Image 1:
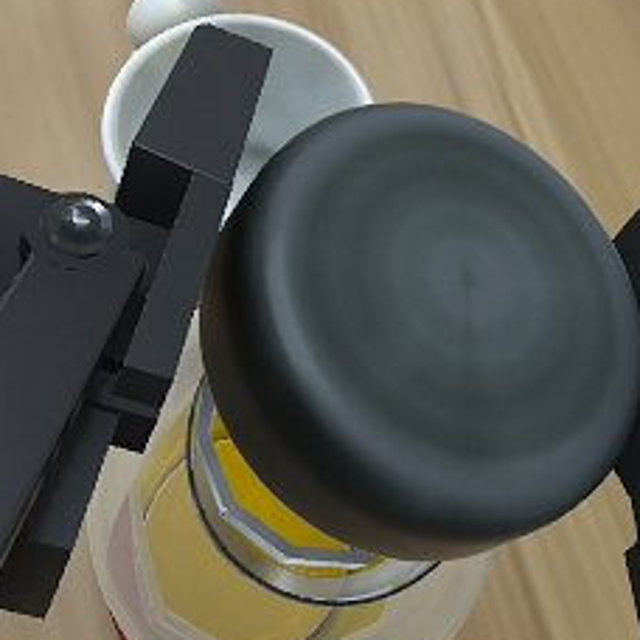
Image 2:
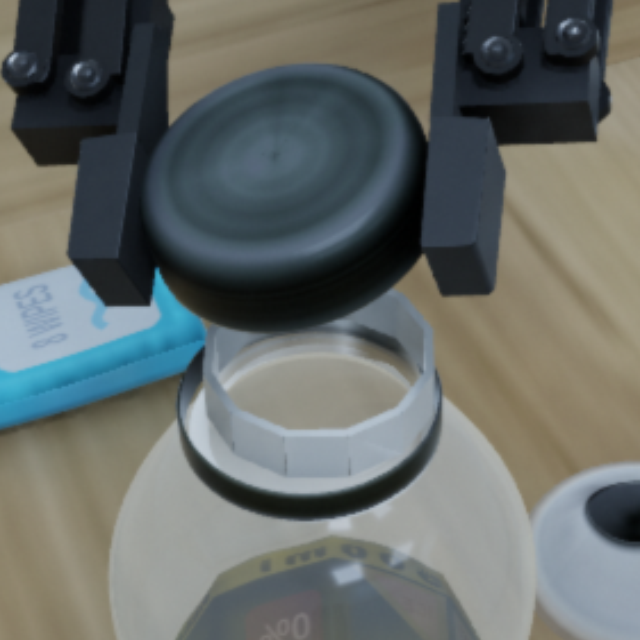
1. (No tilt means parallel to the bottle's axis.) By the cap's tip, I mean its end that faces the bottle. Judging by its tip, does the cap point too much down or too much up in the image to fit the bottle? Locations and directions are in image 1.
down
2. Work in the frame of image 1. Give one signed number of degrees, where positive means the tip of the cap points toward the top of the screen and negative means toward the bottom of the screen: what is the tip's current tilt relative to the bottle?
-5
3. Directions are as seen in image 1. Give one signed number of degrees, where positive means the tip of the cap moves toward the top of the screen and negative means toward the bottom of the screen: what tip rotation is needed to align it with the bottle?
5
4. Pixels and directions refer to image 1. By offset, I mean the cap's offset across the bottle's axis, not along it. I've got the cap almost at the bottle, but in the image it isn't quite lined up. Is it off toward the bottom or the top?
top
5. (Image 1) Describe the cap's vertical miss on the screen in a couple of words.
Too far up
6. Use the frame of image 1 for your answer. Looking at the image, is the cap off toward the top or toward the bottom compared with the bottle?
It's off toward the top of the image.
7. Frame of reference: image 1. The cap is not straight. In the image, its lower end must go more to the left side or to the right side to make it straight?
right
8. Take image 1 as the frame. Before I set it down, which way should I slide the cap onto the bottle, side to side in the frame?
Left
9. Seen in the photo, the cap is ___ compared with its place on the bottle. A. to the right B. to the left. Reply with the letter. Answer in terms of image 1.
A
